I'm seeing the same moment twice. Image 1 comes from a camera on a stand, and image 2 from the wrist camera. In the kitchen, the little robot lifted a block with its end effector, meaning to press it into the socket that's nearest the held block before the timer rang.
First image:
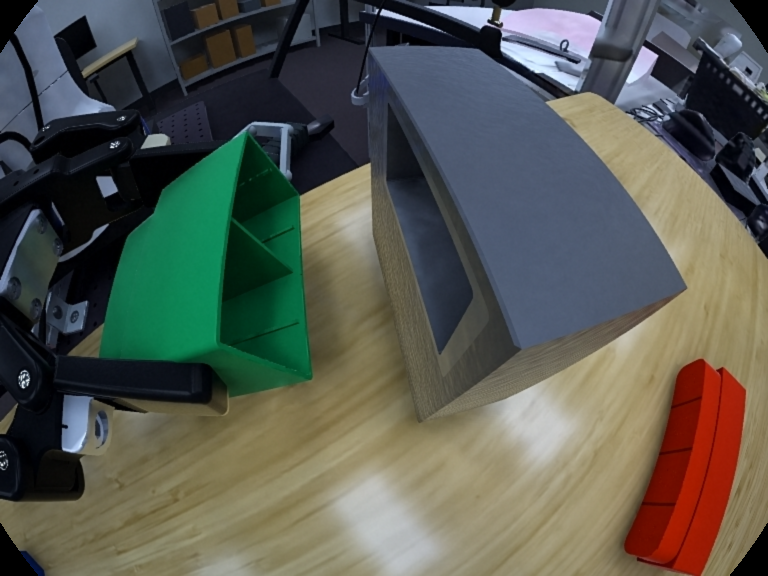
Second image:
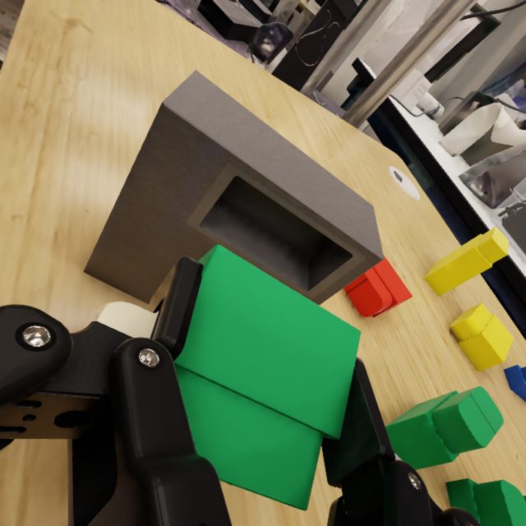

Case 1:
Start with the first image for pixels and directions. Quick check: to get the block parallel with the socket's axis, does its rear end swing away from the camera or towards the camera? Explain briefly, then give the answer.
If it were straight, the block would be seen about 103° from end-on
It's seen about 118° from end-on
Its rear end leans 118 - 103 = 15° away from the camera, so its leading end points towards the camera
=> Towards
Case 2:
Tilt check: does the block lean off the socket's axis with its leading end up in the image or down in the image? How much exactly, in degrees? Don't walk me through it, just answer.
Up, 12°
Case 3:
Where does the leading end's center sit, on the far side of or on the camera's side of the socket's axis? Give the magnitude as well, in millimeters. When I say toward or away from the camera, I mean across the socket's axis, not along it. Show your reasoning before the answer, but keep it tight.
The first image: leading end at (270, 241), socket at (413, 216)
The second image: leading end at (272, 300), socket at (276, 240)
Let g be the gap along the axis, d the offset away from the first image's camera, and s the offset downward in the first image
s ≈ 0.3 mm
In the first image it looks 34.8 mm out along the axis: 0.97 g + 0.24 d = 34.8
In the second image it looks 2.0 mm across the axis (right is positive): -0.94 d + 0.33 s = 2.0
Solving: g = 36.4 mm, d = -2.0 mm
=> Camera's side, 2.0 mm
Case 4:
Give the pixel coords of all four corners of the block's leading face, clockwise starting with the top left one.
(246, 128), (300, 194), (313, 380), (214, 347)
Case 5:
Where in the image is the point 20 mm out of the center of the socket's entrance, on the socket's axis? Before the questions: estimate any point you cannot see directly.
(335, 228)
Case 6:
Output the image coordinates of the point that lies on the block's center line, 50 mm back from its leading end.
(155, 301)
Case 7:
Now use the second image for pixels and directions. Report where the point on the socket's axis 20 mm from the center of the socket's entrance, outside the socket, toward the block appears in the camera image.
(271, 270)
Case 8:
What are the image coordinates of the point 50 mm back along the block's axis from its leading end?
(222, 442)
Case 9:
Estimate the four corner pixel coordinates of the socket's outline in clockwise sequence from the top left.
(236, 174), (354, 255), (307, 291), (198, 225)
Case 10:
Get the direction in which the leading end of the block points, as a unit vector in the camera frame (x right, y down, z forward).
[0.32, -0.81, 0.49]
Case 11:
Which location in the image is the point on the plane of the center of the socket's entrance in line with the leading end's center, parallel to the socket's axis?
(280, 240)
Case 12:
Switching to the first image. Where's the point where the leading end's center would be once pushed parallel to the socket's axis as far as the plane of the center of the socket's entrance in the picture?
(415, 217)
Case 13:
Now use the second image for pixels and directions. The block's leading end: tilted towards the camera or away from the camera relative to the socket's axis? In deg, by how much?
Towards, 17°
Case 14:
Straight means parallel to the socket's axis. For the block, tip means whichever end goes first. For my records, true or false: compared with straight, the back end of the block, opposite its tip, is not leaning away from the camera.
False
